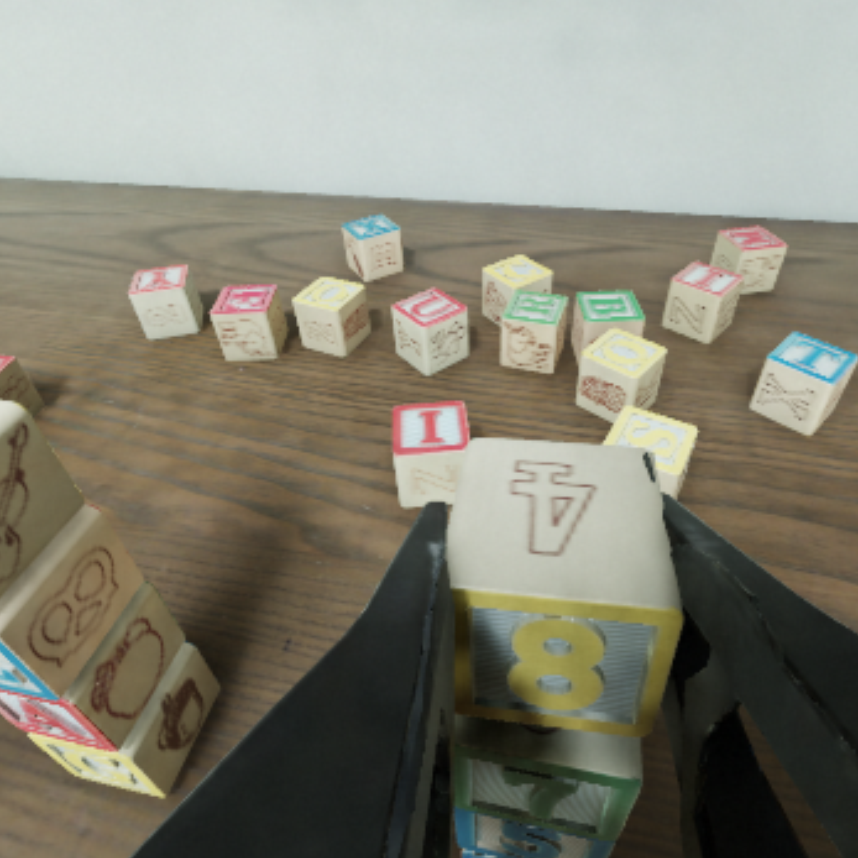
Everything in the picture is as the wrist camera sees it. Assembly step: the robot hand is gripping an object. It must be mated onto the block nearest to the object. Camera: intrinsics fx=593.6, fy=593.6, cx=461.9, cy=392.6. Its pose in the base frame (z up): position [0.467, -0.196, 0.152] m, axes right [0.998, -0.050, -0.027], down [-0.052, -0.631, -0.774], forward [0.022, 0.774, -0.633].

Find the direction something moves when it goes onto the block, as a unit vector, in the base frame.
[0.00, 0.00, -1.00]
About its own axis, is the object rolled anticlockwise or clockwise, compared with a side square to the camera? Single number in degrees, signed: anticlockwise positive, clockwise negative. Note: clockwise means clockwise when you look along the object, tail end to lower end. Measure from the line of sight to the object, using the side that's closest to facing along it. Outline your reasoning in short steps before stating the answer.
Across its lower end, its midline runs from (461, 627) to (639, 646)
Square to the camera, that would run from (461, 624) to (639, 649)
So it's rolled about 2° anticlockwise
Final answer: +2
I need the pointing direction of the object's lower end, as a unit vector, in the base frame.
[0.01, -0.09, -1.00]
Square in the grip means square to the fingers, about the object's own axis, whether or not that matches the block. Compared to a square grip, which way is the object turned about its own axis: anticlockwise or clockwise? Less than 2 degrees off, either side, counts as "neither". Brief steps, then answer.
Across its lower end, its midline runs from (461, 627) to (639, 646)
Square in the fingers, that would run from (460, 638) to (637, 635)
So it's rolled about 8° clockwise
Final answer: clockwise
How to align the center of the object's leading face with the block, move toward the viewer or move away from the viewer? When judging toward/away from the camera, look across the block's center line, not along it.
toward
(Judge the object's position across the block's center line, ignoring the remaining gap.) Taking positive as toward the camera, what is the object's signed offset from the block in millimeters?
-2.3 mm
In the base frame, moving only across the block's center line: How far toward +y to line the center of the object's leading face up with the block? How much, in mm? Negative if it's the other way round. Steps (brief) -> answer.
Move to the right ≈ 0.8 mm, along [0.96, -0.28, 0.00]
Move away from the viewer ≈ -2.3 mm, along [0.28, 0.96, 0.00]
y: 0.8 × -0.28 + -2.3 × 0.96 = -2.4 mm
Final answer: -2.4
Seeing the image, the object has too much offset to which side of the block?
The left
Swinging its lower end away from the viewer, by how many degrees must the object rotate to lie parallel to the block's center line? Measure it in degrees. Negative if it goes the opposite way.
+5
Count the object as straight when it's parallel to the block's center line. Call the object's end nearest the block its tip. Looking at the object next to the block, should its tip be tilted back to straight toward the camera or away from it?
Its tip should be tilted back away from the camera.
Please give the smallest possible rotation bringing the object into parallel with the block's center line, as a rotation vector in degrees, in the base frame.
[5, 0, 0]
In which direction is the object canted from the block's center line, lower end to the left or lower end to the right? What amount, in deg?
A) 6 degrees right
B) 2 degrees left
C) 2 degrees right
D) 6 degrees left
C
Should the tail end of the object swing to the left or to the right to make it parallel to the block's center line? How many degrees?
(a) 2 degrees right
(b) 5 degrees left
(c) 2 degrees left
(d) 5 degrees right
a
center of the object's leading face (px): (548, 636)
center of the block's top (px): (549, 663)
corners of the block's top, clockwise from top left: (479, 573), (636, 597), (642, 783), (445, 743)
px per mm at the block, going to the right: 6.1
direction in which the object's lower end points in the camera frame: [0.04, 0.83, 0.56]
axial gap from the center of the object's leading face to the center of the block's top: 4.3 mm
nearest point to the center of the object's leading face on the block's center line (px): (551, 650)
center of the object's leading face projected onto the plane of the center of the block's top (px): (546, 649)
